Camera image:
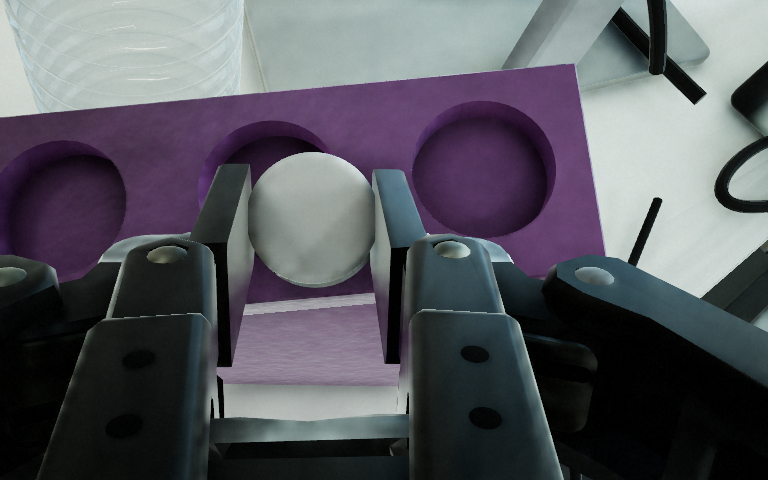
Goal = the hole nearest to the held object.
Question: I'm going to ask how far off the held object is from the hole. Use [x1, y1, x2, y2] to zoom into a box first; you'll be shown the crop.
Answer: [130, 10, 600, 480]
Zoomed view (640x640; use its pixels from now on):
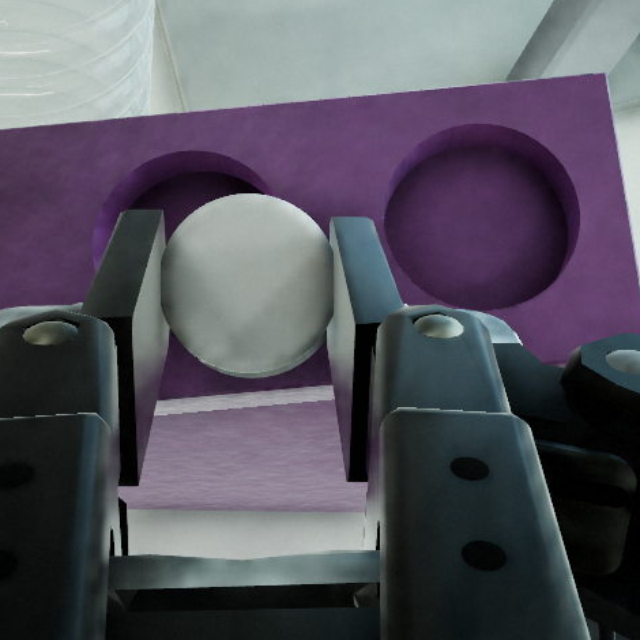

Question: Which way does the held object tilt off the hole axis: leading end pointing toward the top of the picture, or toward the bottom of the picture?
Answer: up
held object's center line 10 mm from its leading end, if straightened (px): [244, 274]
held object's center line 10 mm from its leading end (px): [250, 285]

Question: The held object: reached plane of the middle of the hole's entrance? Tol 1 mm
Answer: no
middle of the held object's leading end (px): [253, 290]
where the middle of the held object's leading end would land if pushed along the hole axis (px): [259, 303]
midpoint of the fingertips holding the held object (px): [250, 279]
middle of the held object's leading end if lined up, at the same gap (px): [178, 226]
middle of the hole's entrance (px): [189, 241]
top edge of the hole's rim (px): [192, 150]

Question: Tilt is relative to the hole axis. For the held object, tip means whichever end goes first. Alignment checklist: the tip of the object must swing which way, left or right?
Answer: right

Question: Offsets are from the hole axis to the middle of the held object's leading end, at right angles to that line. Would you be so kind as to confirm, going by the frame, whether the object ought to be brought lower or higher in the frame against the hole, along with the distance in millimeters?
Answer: Higher, 10.7 mm
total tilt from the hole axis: 11°
